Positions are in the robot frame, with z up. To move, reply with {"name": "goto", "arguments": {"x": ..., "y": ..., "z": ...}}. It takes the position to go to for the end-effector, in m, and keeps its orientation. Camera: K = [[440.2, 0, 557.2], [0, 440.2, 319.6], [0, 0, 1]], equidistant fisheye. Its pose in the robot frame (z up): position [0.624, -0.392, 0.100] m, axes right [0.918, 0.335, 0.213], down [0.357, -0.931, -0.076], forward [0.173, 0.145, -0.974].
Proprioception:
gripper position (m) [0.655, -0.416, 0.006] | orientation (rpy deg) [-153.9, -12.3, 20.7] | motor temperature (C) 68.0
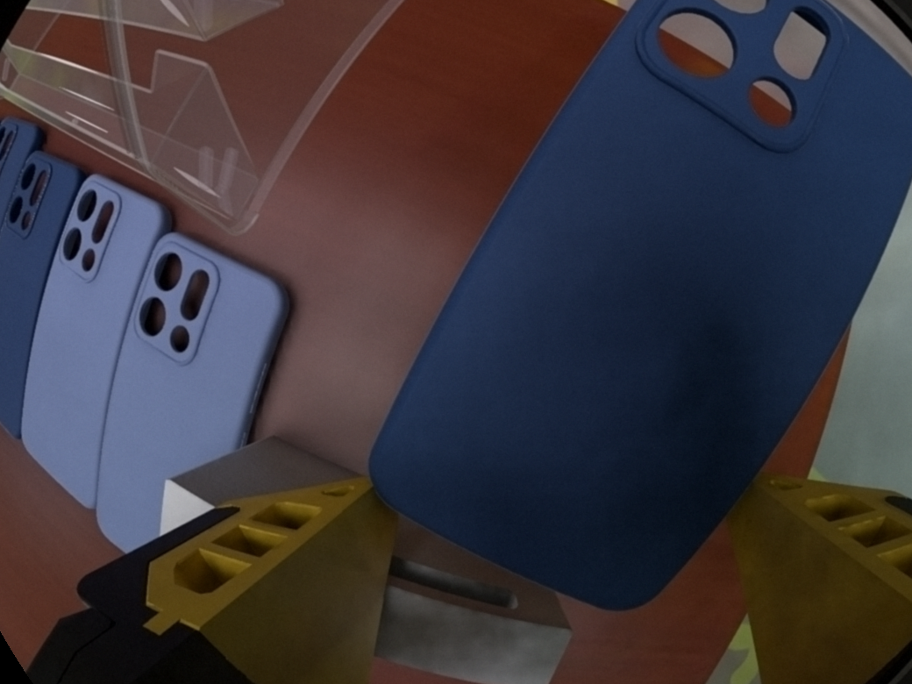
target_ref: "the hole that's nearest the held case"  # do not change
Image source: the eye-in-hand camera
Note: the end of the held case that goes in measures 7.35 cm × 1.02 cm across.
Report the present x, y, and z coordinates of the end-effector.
[0.655, -0.416, 0.006]

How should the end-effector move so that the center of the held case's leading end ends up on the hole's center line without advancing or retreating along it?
{"name": "goto", "arguments": {"x": 0.629, "y": -0.416, "z": -0.005}}
